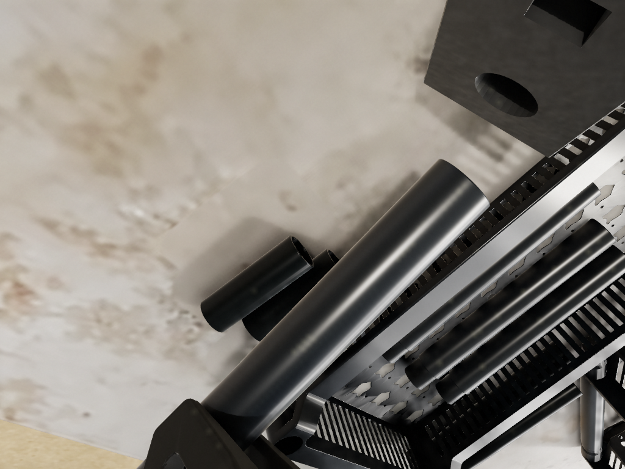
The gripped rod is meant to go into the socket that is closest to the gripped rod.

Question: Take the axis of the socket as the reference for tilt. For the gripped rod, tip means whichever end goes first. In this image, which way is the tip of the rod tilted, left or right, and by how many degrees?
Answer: Right, 11 degrees
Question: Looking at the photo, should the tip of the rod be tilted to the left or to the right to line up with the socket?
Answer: To the left.
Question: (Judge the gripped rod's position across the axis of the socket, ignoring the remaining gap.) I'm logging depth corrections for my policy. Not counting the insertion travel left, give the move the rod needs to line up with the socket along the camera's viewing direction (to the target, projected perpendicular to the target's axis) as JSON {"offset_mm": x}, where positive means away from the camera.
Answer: {"offset_mm": 12}
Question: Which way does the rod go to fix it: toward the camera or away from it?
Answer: Away from the camera, 12 mm.
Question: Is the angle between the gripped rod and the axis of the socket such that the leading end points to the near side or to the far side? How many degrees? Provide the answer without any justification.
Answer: 6 deg to the near side
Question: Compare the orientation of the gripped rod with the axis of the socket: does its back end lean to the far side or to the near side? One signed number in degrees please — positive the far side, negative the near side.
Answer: +6
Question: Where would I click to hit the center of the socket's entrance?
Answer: (505, 95)
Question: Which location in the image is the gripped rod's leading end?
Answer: (463, 182)
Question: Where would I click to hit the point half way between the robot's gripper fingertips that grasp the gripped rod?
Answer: (202, 424)
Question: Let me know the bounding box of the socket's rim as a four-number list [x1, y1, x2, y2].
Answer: [474, 73, 538, 117]
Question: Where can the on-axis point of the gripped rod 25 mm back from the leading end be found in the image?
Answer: (394, 252)
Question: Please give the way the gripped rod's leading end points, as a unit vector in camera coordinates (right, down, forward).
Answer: [0.69, -0.72, -0.10]
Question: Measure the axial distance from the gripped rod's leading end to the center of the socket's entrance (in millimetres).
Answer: 30
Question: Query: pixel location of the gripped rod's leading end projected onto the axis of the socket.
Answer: (445, 185)
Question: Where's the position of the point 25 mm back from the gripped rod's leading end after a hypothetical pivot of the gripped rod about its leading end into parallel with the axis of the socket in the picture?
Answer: (409, 264)
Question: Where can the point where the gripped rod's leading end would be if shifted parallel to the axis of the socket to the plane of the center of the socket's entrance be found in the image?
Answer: (529, 84)
